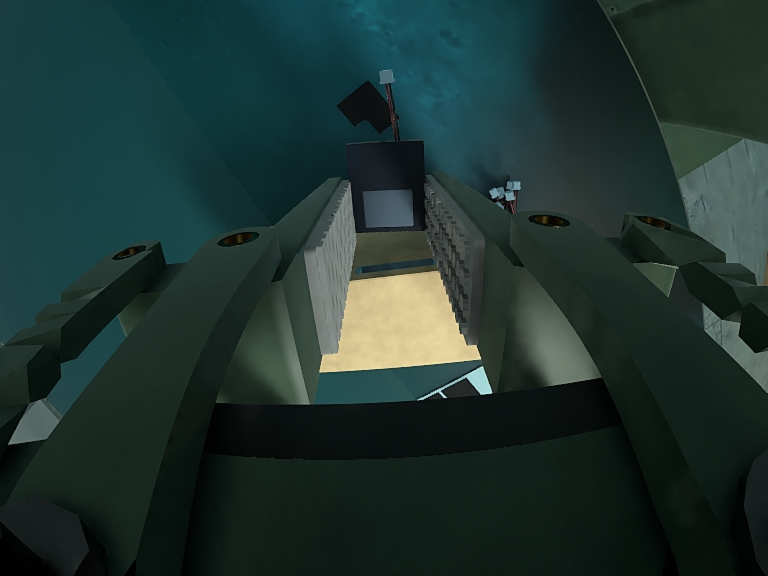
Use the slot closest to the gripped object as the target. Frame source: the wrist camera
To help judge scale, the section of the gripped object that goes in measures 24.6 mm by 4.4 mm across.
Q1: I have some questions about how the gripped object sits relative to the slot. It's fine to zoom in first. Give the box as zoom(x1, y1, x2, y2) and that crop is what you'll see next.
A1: zoom(260, 20, 610, 370)
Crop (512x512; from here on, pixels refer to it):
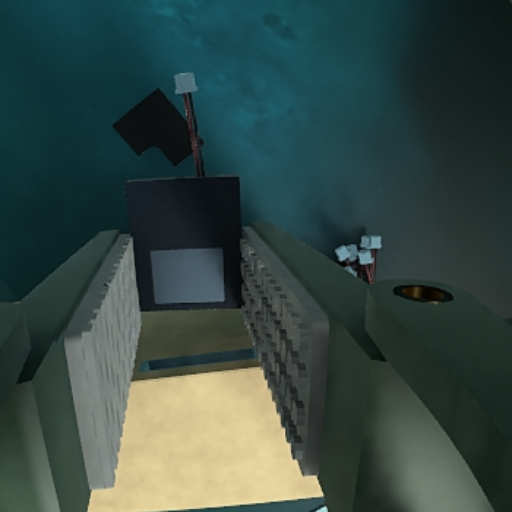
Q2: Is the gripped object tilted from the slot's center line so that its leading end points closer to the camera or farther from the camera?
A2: farther
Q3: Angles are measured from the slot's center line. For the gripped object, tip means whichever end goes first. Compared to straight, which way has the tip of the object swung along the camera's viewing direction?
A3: Away from the camera
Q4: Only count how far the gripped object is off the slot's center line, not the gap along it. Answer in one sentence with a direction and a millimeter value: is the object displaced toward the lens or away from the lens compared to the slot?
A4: It is displaced 2.9 mm away from the lens.
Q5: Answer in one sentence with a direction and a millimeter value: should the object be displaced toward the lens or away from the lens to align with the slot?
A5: It should be displaced 2.9 mm toward the lens.
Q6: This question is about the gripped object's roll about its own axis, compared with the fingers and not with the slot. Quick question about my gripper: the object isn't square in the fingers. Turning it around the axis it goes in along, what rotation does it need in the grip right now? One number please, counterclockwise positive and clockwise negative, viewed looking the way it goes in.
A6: 5°
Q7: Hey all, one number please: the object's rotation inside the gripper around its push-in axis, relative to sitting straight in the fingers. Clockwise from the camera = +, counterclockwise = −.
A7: 5°
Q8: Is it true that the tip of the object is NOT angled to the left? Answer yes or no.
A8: no
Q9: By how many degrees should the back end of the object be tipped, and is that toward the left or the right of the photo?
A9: 6°, toward the left.
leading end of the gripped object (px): x=190, y=306
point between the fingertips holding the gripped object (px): x=188, y=277
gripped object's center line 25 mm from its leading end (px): x=183, y=201
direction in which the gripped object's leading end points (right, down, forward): [0.06, 0.87, 0.50]
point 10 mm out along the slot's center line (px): x=192, y=320
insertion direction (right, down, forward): [0.16, 0.88, 0.44]
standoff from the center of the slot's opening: 12.5 mm
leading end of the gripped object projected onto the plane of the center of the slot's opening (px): x=198, y=354
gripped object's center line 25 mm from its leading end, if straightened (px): x=172, y=202
